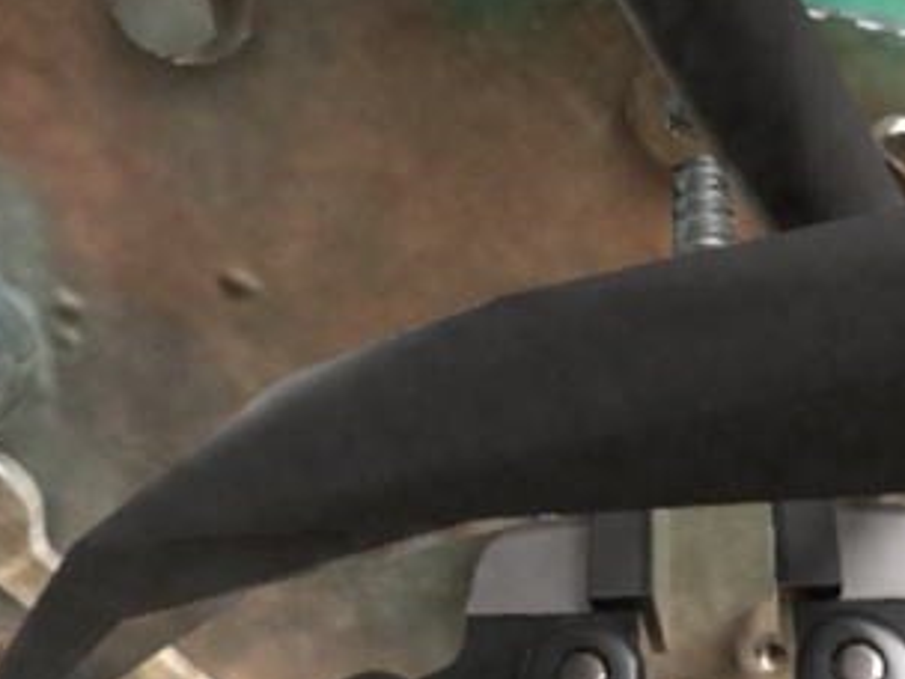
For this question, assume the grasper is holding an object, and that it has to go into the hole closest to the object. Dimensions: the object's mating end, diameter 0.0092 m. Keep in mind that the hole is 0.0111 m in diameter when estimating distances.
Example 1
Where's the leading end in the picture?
[701, 178]

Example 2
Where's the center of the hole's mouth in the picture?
[696, 113]

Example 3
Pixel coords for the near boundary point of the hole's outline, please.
[694, 83]

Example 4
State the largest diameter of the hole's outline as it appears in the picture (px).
63 px

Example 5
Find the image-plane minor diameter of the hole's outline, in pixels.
57 px

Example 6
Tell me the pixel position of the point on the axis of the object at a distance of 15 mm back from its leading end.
[704, 232]

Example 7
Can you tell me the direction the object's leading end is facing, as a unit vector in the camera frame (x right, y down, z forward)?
[-0.02, -0.52, 0.86]

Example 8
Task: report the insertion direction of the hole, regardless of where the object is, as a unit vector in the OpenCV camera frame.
[-0.02, -0.48, 0.88]

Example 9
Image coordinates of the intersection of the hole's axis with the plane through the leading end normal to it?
[699, 187]

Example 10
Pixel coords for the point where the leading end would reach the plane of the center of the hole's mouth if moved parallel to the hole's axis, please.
[697, 104]

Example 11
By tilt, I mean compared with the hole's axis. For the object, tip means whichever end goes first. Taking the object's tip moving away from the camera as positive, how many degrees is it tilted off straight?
-3°

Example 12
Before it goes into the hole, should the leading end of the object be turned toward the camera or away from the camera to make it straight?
away

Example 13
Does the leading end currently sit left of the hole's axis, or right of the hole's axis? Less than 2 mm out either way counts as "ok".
ok

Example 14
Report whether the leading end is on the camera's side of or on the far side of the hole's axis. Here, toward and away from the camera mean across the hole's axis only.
camera's side

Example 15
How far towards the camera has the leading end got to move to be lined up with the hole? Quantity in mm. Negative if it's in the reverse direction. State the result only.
-1.6

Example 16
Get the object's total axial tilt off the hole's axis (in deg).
3°
